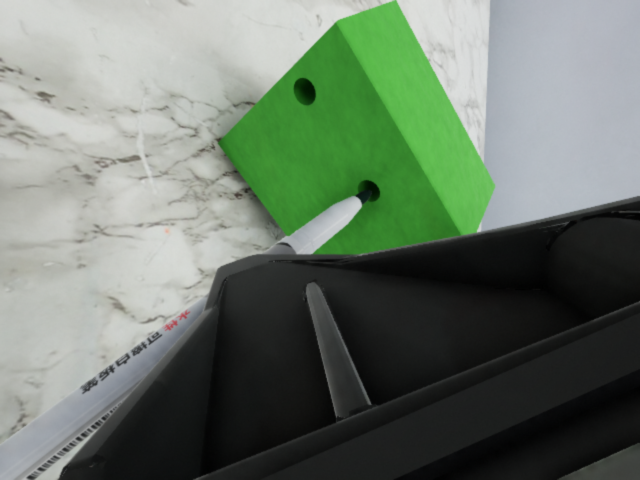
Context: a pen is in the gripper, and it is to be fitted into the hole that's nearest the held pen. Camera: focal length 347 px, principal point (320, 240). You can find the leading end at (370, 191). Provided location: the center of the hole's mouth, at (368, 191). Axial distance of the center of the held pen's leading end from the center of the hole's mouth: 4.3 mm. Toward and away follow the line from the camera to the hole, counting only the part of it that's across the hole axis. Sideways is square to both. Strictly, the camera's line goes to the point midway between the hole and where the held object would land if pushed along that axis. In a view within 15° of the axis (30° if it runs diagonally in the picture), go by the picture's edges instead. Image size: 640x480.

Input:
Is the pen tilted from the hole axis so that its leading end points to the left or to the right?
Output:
Right
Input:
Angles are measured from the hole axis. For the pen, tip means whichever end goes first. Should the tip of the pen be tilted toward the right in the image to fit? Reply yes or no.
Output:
no
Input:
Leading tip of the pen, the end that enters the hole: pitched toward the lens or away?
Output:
Toward the lens
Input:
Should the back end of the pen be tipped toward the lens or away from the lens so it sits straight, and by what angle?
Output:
Toward the lens, 9°
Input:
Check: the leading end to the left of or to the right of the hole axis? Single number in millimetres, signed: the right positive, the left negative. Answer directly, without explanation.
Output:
0.6
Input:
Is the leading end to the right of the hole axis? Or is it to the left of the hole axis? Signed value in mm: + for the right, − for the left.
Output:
0.6
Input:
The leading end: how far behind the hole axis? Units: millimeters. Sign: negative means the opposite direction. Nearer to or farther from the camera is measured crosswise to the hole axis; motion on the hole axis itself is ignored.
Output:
-4.0
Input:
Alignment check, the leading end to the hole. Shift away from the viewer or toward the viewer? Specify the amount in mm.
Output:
4.0 mm away
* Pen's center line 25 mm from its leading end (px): (326, 224)
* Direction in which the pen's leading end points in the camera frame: [0.68, -0.54, 0.50]
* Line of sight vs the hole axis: 39°
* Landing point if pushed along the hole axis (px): (375, 186)
